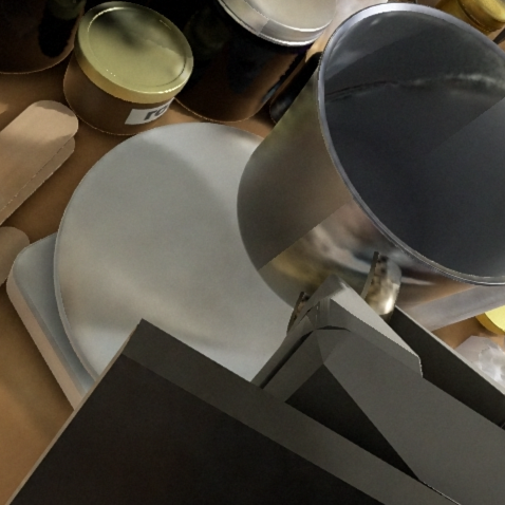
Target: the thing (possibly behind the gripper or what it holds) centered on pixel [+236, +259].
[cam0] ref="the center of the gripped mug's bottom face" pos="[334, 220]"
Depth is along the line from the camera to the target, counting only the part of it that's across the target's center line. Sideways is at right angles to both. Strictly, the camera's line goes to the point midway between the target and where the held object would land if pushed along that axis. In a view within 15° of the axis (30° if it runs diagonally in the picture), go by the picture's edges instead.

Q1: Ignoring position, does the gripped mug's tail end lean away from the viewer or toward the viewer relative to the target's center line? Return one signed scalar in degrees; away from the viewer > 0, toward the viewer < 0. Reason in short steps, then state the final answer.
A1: If it were straight, the gripped mug would be seen about 42° from end-on
It's seen about 34° from end-on
Its tail end leans 42 - 34 = 8° toward the viewer, so its leading end points away from the viewer
So: -8
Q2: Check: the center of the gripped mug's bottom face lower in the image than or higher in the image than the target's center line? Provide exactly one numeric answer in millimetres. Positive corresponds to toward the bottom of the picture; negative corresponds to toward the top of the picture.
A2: 12.8
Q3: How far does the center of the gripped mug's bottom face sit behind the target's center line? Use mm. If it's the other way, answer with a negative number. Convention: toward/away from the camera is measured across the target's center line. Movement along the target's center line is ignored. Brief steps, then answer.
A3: Leading end at [334, 220], target at [236, 259]
Gap along the axis ≈ 54.5 mm
Pushed straight on, it lands at [276, 261]
Its miss has a component of 31.6 px away from the viewer
Scale that way ≈ 1.74 px/mm
Offset = 31.6 / 1.74 = 18.2 mm
So: 18.2
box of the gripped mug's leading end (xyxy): [237, 132, 417, 323]
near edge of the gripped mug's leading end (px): [260, 278]
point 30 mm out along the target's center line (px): [264, 237]
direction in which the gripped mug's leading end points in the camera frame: [-0.47, 0.42, 0.78]
